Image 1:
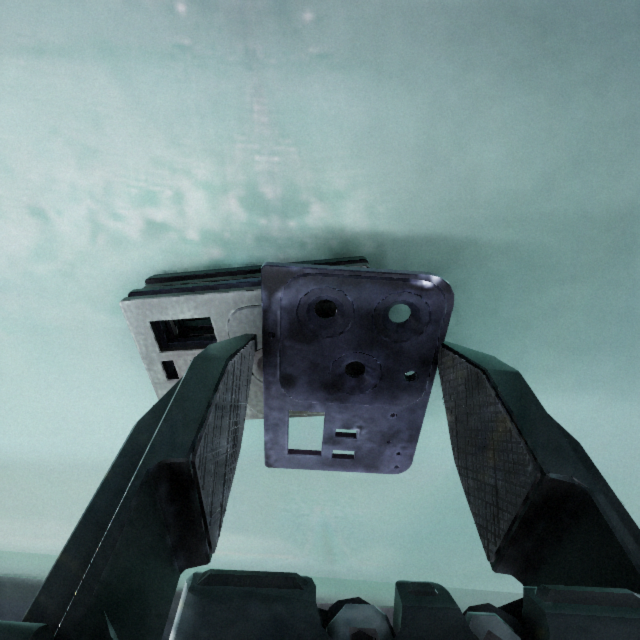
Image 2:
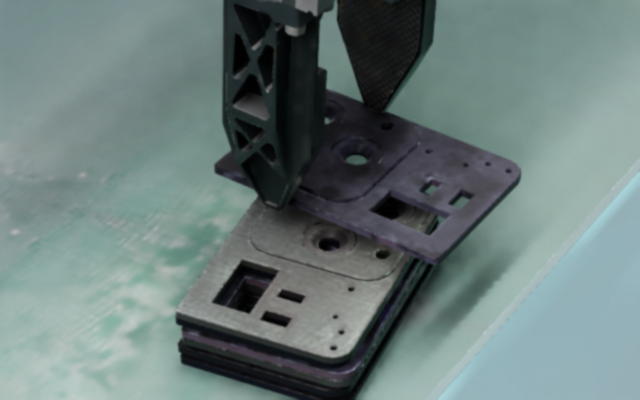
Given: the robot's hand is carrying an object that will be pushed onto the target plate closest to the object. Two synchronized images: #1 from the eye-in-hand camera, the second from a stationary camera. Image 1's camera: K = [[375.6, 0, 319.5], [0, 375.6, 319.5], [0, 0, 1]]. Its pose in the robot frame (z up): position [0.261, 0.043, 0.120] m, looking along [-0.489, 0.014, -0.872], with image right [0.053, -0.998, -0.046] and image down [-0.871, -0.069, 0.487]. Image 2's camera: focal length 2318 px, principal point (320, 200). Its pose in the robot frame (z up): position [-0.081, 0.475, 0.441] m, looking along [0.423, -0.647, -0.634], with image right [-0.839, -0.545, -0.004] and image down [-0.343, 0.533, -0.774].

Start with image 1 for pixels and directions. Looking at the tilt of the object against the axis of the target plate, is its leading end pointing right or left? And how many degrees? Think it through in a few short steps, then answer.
Leading end at (346, 382)
10 mm back along its center line: (348, 405)
If it were straight, that would be at (347, 405)
The difference has a component of 1.0 px right
At about 3.57 px/mm, that's 1.0 / 3.57 = 0.3 mm
Its back end leans asin(0.3 / 10) = 2° that way, so its leading end points left
=> left, 2°
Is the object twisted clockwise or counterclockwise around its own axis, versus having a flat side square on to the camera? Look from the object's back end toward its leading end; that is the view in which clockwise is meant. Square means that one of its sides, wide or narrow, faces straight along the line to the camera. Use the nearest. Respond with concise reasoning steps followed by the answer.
Across its leading end, its midline runs from (264, 378) to (429, 387)
Square to the camera, that would run from (265, 387) to (430, 377)
So it's rolled about 9° clockwise
=> clockwise
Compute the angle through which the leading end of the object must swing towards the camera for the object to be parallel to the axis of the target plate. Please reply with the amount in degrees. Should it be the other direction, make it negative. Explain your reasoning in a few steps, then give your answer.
Leading end at (346, 382)
10 mm back along its center line: (348, 405)
If it were straight, that would be at (347, 405)
The difference has a component of 0.1 px away from the camera
At about 2.72 px/mm, that's 0.1 / 2.72 = 0.0 mm
Its back end leans asin(0.0 / 10) = 0° that way
=> 0
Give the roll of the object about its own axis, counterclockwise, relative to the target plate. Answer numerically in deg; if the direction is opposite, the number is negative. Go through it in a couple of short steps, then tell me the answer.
Across its leading end, its midline runs from (264, 378) to (429, 387)
Matched to the target plate, that would run from (265, 388) to (431, 376)
So it's rolled about 10° clockwise
=> -10
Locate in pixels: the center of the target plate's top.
(300, 366)
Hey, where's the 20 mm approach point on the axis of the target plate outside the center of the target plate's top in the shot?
(294, 409)
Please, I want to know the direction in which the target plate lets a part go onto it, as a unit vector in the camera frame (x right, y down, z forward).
[0.05, -0.49, 0.87]
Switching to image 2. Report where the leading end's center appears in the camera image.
(370, 172)
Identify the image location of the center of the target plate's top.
(343, 219)
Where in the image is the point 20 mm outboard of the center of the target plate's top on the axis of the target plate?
(343, 164)
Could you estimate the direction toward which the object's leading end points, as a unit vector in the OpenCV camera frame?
[-0.01, 0.79, 0.62]
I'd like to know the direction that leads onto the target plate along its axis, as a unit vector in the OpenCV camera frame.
[0.00, 0.77, 0.63]
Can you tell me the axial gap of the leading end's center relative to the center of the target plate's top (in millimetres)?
7.1 mm
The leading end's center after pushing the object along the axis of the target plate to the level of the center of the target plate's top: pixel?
(370, 192)
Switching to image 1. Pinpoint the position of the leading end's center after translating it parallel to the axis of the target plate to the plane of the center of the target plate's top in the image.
(346, 368)
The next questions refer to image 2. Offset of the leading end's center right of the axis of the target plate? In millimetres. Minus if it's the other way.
7.5
